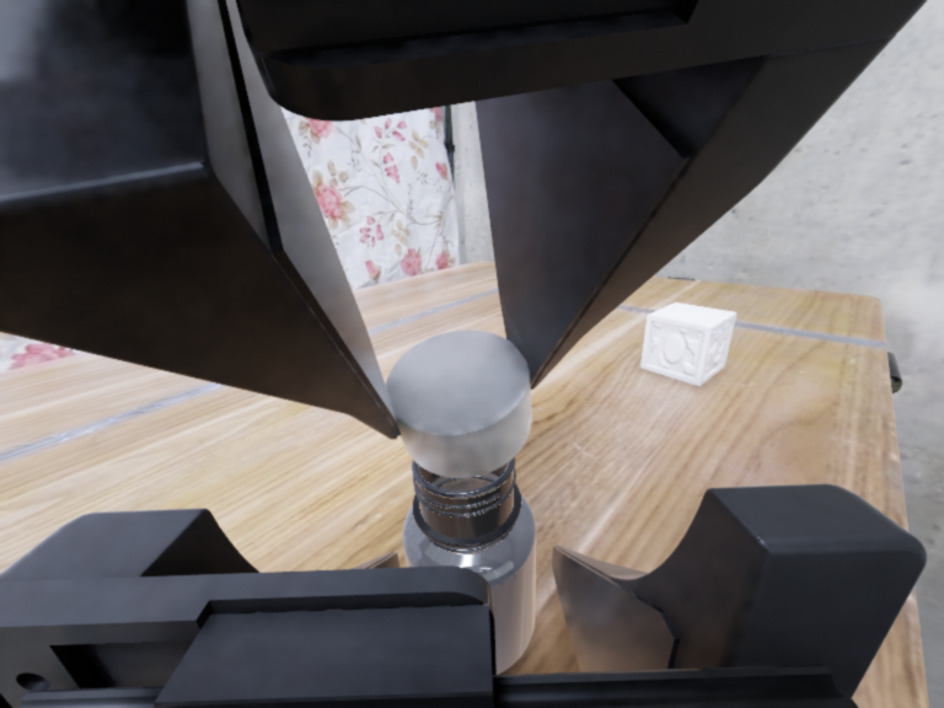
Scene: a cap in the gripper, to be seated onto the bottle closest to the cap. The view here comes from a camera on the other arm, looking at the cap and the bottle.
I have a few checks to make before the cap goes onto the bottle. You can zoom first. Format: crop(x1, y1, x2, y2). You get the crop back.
crop(270, 300, 570, 600)
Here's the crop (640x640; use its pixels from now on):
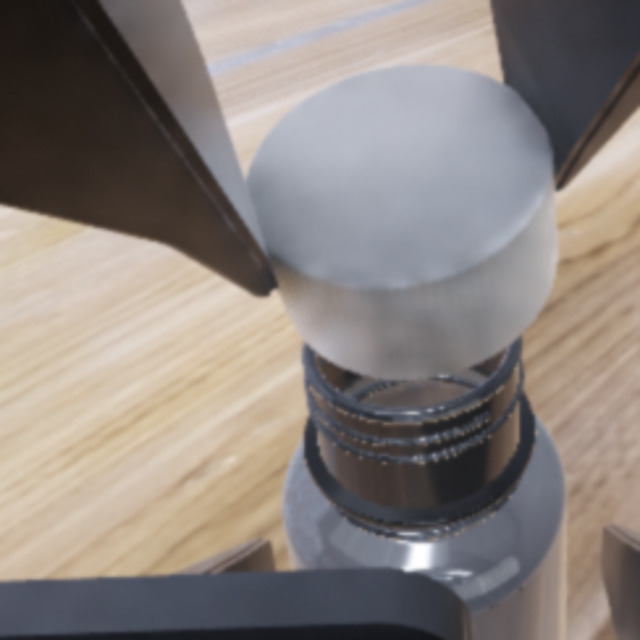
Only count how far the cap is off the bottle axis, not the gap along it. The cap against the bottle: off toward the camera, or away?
toward the camera
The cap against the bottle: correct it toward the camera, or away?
away
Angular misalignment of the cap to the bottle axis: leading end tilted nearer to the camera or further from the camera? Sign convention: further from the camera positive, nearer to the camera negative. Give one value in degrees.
18
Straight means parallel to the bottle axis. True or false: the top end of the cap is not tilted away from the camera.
True
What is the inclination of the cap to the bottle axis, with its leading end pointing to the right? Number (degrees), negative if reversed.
5
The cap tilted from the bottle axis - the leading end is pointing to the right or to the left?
right
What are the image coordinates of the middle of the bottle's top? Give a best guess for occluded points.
(411, 334)
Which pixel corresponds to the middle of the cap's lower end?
(417, 254)
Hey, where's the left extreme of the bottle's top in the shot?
(300, 344)
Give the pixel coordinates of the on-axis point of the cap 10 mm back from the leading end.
(406, 205)
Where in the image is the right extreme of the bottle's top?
(521, 323)
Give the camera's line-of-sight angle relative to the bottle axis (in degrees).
52
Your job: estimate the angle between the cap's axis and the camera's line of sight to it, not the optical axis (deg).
39
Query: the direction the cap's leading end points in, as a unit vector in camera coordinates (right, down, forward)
[0.13, 0.74, 0.65]
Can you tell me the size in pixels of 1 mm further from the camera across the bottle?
4.3
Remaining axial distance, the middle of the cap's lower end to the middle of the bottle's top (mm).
17.8 mm
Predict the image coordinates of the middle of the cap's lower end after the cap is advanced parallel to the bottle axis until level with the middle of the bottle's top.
(426, 360)
